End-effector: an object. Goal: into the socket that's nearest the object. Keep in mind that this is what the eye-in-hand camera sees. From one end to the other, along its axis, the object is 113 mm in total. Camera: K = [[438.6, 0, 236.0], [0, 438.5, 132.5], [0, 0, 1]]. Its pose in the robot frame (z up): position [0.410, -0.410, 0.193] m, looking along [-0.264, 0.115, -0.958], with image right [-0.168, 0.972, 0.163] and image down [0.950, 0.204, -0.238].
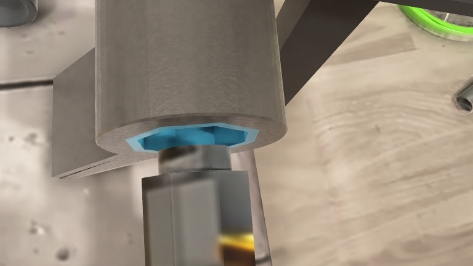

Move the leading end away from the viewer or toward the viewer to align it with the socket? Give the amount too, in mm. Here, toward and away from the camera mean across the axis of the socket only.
toward, 0.1 mm
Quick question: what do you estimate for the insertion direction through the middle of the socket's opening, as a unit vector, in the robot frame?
[-0.97, -0.25, 0.00]
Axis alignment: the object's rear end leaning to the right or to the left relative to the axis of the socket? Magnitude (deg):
0°
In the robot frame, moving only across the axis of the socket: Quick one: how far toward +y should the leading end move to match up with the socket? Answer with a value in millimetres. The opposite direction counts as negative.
0.1
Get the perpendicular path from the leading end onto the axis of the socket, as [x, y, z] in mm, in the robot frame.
[0.0, 0.1, 0.1]
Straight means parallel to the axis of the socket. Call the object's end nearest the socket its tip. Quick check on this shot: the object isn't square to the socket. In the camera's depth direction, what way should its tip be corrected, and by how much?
Away from the camera, 5°
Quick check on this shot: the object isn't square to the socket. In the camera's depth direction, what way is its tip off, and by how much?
Toward the camera, 5°
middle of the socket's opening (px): [193, 141]
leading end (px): [194, 149]
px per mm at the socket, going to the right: 3.4
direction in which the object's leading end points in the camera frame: [-0.07, -0.99, 0.15]
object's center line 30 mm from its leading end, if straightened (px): [199, 254]
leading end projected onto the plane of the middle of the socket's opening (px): [193, 141]
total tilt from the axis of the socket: 5°
